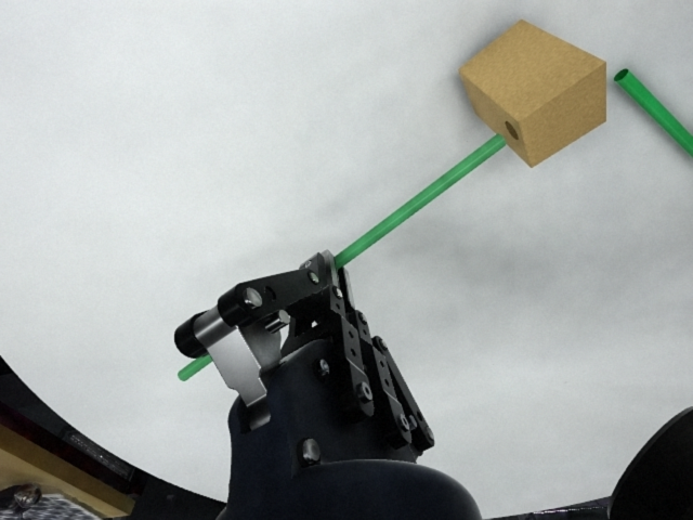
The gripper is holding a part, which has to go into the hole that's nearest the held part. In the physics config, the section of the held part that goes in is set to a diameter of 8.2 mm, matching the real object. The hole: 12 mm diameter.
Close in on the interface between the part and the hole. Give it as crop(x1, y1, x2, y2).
crop(440, 80, 550, 190)
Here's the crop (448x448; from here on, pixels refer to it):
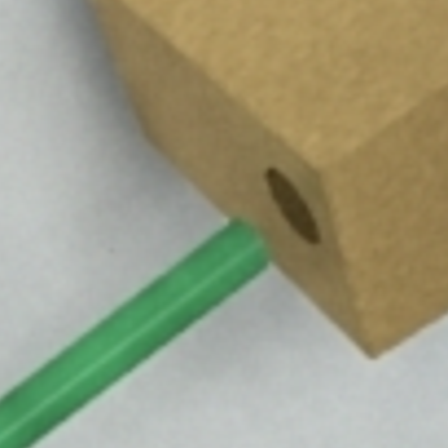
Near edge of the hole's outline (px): (302, 198)
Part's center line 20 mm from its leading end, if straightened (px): (114, 337)

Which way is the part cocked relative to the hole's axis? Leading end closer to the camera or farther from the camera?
Farther
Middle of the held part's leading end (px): (249, 243)
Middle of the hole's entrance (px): (292, 206)

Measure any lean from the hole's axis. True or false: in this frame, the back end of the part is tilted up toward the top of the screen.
False

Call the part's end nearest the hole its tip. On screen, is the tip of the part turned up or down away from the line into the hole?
up
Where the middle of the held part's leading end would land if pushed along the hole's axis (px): (291, 215)

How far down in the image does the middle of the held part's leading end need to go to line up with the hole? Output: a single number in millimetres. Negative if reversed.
-1

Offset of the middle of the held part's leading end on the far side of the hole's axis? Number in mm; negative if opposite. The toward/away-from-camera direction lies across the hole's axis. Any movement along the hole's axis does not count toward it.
3
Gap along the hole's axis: 6 mm
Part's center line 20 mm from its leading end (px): (122, 339)
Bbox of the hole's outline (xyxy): [265, 166, 319, 245]
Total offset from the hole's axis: 3 mm
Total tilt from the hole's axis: 10°
